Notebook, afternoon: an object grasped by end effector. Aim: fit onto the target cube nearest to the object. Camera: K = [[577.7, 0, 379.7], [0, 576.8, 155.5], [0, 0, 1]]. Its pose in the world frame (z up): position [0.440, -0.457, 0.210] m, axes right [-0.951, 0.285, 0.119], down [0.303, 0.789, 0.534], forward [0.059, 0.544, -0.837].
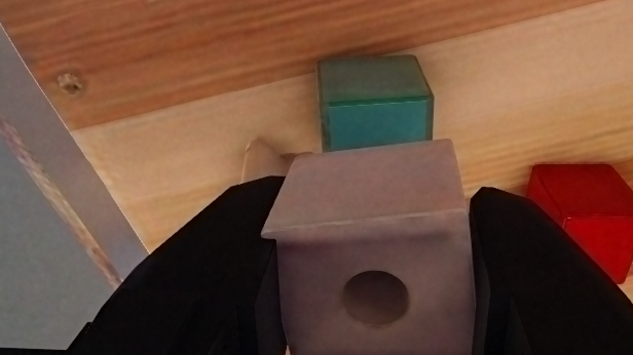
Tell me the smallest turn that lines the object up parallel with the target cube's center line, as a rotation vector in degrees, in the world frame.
[-11, -6, 0]

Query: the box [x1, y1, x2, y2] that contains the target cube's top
[319, 96, 435, 199]

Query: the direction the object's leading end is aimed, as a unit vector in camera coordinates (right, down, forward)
[0.04, -0.40, 0.92]

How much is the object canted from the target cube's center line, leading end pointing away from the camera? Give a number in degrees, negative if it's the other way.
10.6

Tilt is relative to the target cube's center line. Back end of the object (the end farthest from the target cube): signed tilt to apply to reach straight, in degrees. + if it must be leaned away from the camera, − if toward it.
10.6°

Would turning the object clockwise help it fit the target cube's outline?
Yes.

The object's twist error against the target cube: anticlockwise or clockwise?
The twist error is anticlockwise.

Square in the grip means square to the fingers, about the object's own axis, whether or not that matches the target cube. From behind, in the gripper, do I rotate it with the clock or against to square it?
with

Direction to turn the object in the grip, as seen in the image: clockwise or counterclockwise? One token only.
clockwise

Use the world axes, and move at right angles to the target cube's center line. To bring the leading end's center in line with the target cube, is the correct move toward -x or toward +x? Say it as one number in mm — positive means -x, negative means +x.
0.9

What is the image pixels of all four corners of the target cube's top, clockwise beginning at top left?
[319, 104], [435, 96], [431, 191], [326, 199]

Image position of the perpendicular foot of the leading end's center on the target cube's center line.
[400, 247]

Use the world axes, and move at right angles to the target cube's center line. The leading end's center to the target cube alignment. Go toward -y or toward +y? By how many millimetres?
+y, 10.1 mm

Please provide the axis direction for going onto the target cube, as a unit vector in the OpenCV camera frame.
[-0.12, -0.53, 0.84]

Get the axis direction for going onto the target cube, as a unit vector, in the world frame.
[0.00, 0.00, -1.00]

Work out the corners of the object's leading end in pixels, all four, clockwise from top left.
[292, 154], [452, 136], [465, 267], [320, 280]

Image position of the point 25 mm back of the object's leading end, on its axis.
[377, 290]

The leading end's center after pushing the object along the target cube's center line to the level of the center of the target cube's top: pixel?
[363, 119]

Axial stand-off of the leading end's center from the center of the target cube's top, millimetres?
38.2 mm

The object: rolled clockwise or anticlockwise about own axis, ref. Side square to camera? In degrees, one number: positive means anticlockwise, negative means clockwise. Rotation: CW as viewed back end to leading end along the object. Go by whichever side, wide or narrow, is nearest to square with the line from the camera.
11.1

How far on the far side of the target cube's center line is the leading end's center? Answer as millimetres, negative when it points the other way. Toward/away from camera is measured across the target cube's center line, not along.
-9.9

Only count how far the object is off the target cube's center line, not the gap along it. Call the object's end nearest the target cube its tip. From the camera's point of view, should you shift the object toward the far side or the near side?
The far side

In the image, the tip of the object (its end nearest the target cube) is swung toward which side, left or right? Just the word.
right

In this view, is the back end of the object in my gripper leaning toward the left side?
Yes
